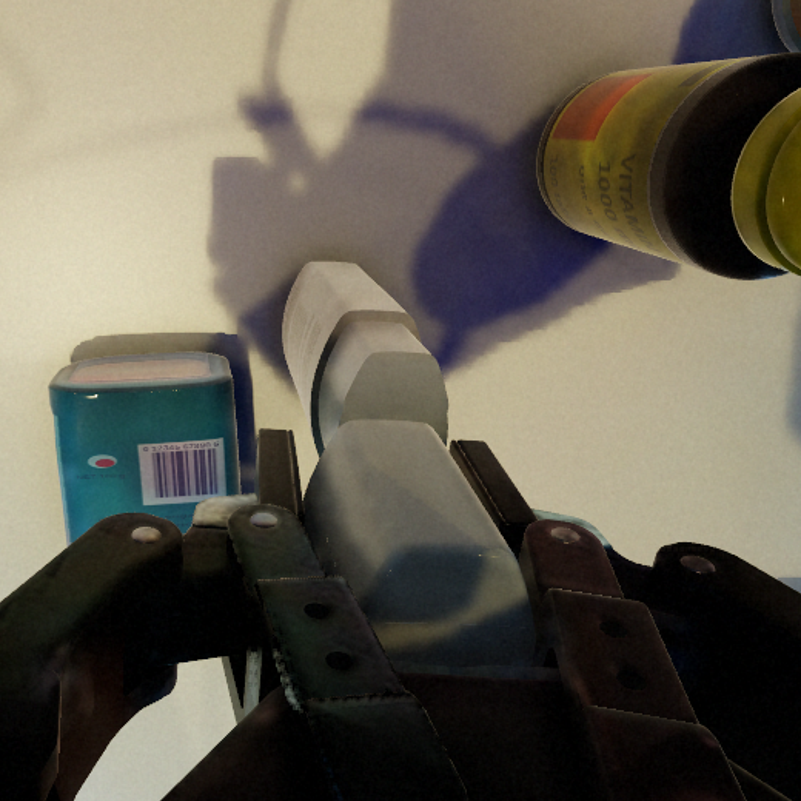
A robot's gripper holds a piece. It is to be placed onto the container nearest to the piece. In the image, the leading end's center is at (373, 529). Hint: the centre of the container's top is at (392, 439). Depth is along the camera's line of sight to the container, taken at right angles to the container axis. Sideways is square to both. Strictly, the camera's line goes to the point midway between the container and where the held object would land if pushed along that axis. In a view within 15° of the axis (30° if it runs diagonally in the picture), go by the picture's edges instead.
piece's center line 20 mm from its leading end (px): (396, 591)
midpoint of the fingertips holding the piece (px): (366, 474)
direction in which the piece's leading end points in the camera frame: [-0.04, -0.36, 0.93]
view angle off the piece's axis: 33°
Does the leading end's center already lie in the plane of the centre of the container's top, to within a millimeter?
no
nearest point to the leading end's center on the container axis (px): (422, 493)
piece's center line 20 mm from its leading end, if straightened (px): (397, 589)
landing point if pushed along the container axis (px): (350, 471)
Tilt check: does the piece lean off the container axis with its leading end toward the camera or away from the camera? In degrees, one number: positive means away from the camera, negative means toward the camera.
-1
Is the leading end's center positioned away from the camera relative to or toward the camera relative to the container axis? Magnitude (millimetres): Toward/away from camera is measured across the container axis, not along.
3 mm away
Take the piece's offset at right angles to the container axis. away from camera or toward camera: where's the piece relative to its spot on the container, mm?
away from camera, 3 mm
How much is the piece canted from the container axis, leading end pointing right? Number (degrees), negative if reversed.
+1
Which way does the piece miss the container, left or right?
left
